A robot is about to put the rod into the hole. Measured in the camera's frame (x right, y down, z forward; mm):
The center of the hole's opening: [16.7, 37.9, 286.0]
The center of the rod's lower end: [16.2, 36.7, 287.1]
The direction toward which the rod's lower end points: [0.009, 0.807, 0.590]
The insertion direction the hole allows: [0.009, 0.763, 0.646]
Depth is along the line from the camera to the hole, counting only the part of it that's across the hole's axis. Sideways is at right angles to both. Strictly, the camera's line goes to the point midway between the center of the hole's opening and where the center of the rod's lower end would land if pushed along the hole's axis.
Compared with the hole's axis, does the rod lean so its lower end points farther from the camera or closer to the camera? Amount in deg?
Closer, 4°
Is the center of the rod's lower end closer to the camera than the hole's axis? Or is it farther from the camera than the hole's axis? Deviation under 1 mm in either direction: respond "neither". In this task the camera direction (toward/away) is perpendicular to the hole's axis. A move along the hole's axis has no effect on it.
Farther
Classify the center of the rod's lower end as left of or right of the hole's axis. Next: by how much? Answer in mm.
Left, 1 mm
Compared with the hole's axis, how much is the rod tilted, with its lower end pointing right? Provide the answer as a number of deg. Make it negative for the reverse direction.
0
